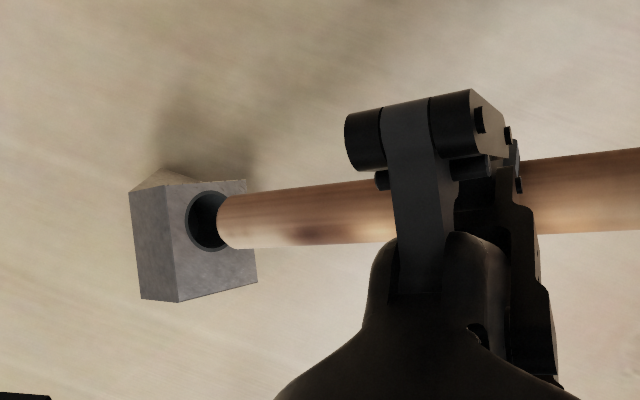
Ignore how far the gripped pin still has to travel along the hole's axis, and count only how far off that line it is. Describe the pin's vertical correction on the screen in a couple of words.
Move it up
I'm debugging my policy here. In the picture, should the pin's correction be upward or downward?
Upward
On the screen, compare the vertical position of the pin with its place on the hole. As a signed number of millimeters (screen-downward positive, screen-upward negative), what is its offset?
+1.6 mm
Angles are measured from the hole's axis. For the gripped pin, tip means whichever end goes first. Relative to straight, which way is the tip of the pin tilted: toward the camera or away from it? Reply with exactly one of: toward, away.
toward
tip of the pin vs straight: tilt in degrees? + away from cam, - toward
-14.1°
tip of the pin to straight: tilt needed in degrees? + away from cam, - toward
+14.1°
